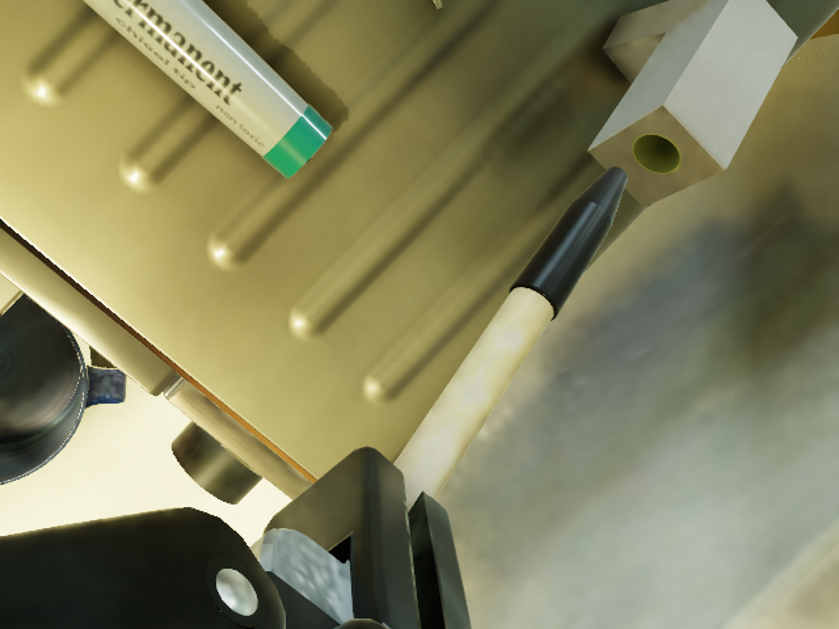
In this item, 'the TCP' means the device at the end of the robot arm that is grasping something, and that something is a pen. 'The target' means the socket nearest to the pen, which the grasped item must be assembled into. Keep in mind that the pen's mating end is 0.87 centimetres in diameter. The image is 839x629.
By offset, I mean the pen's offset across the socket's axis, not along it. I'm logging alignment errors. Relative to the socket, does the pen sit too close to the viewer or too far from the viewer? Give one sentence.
It sits too close to the viewer.
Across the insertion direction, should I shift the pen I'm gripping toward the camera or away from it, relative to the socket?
I should shift it away from the camera.
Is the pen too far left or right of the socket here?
left
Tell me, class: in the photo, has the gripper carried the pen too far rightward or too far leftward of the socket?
It has carried it too far leftward.
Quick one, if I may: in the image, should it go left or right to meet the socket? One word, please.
right
